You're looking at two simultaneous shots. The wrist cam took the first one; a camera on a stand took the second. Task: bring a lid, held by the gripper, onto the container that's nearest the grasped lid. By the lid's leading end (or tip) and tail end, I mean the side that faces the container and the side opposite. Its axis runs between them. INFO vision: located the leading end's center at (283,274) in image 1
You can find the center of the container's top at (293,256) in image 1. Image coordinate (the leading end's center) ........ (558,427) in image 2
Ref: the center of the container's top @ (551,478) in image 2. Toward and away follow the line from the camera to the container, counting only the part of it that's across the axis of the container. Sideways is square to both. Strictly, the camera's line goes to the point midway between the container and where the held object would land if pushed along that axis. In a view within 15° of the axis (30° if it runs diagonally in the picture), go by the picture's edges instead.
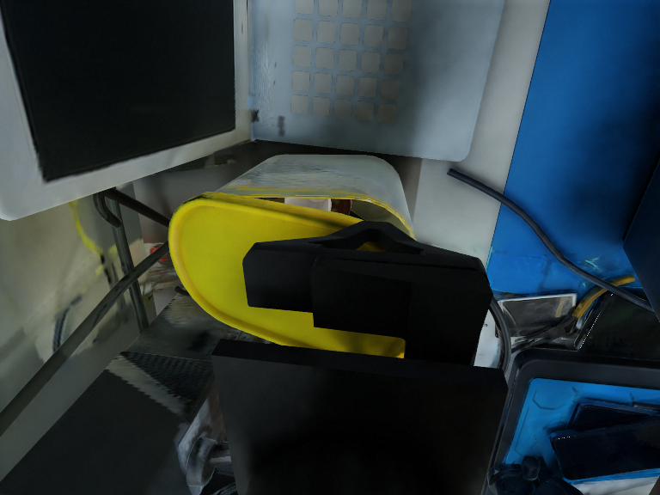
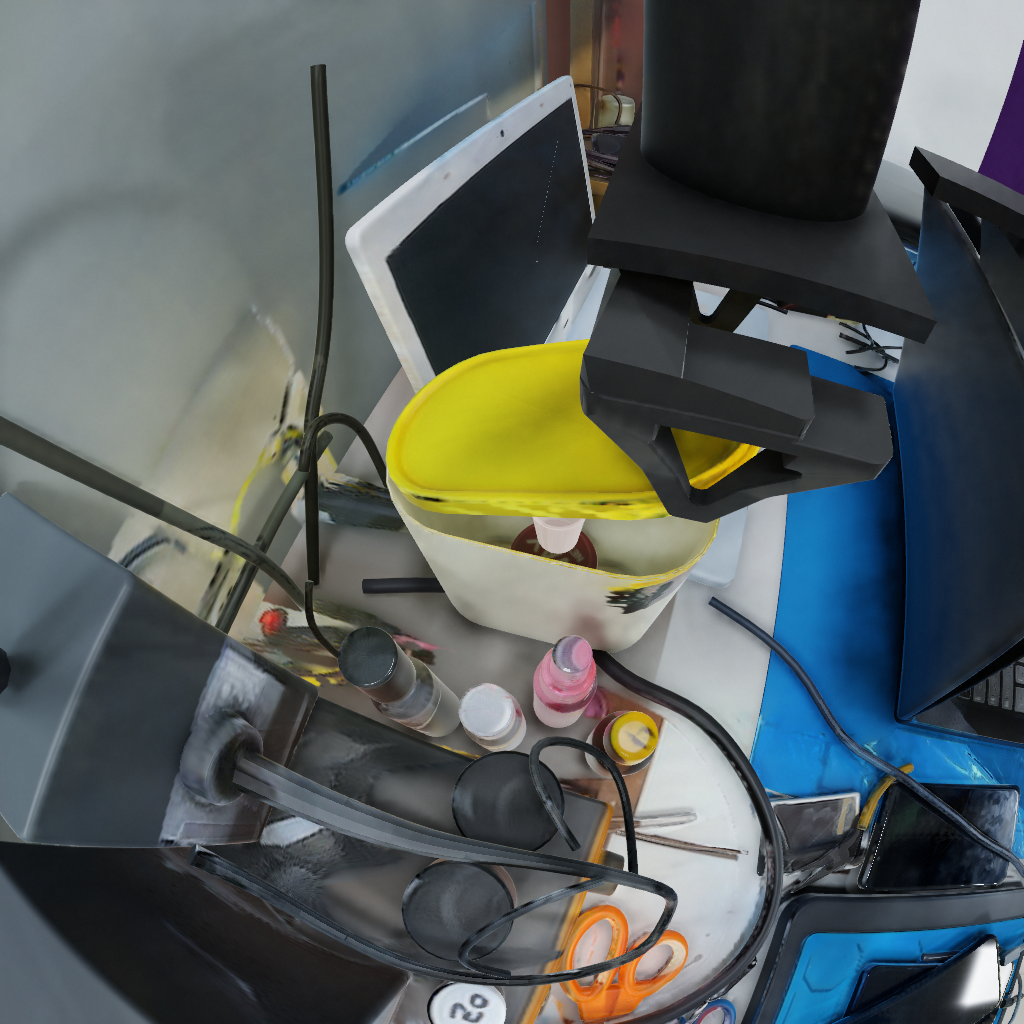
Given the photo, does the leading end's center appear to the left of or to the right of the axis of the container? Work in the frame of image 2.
right
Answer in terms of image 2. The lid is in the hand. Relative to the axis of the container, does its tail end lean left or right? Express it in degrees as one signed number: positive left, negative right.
+20
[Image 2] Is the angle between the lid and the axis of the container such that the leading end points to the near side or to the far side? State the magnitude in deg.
near side, 4°
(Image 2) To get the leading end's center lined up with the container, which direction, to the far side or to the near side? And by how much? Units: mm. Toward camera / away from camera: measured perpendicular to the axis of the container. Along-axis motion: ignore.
near side, 4 mm
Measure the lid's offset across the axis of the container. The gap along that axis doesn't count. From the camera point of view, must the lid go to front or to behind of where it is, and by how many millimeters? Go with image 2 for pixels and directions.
To front, 4 mm
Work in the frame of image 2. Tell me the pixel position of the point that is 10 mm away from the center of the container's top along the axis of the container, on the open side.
(551,465)
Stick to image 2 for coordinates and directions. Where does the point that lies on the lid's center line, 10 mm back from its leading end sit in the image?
(549,411)
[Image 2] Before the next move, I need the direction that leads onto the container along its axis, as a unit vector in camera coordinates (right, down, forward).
[0.05, 0.50, 0.86]
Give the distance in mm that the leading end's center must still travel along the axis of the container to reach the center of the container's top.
32 mm
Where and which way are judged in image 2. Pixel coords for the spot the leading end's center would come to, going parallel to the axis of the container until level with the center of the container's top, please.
(556,471)
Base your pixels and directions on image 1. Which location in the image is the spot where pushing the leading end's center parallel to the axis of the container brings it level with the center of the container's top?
(295,250)
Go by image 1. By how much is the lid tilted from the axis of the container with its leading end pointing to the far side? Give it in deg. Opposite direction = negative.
-10
